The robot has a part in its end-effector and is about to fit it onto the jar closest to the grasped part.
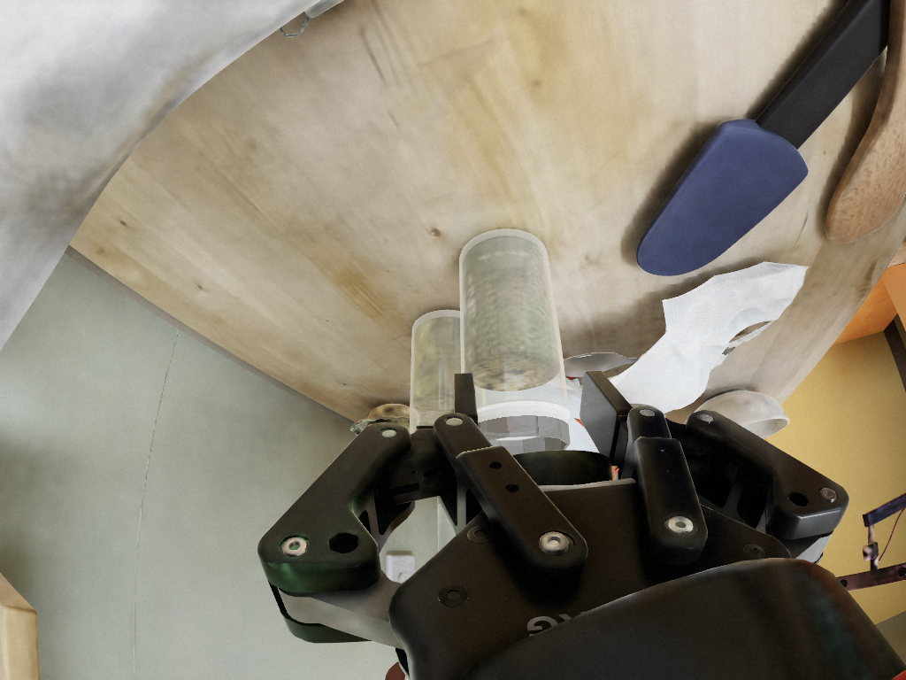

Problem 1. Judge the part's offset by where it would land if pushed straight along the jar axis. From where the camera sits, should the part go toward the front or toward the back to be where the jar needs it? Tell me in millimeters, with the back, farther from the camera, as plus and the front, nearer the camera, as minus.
+28.5 mm
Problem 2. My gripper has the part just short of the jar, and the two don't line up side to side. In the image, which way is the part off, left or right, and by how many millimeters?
Right, 7.6 mm
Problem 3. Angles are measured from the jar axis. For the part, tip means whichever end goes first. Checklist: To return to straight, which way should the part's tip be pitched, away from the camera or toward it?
The tip should be pitched 3° toward the camera.
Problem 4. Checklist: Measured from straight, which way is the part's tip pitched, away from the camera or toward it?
The tip is pitched 3° away from the camera.
